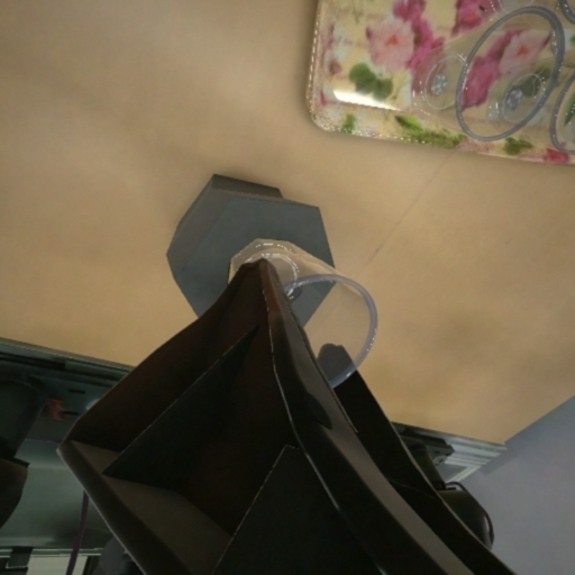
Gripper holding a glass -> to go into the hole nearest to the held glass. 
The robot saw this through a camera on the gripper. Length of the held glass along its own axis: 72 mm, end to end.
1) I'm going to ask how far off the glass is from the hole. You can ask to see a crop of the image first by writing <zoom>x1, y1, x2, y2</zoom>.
<zoom>180, 200, 390, 410</zoom>
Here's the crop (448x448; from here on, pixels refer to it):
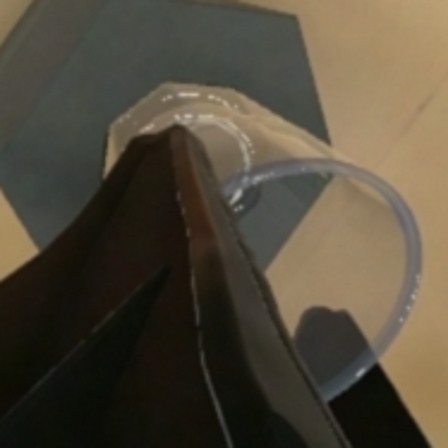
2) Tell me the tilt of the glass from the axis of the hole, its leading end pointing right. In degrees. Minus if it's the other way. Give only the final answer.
7
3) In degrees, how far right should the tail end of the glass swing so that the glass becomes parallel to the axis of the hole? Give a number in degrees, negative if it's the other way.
7
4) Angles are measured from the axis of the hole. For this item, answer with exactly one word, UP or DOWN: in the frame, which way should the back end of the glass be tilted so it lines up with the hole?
UP
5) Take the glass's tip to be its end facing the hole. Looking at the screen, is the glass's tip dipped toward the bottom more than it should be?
No
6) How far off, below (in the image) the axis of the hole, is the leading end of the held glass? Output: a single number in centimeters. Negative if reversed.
-0.7
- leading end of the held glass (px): [184, 158]
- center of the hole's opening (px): [188, 171]
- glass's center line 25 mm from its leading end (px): [209, 198]
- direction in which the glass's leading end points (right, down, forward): [-0.33, -0.45, 0.83]
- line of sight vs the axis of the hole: 31°
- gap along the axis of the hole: 0.7 cm
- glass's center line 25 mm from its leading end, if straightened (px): [220, 189]
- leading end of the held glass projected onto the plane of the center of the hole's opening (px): [175, 150]
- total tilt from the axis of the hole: 8°
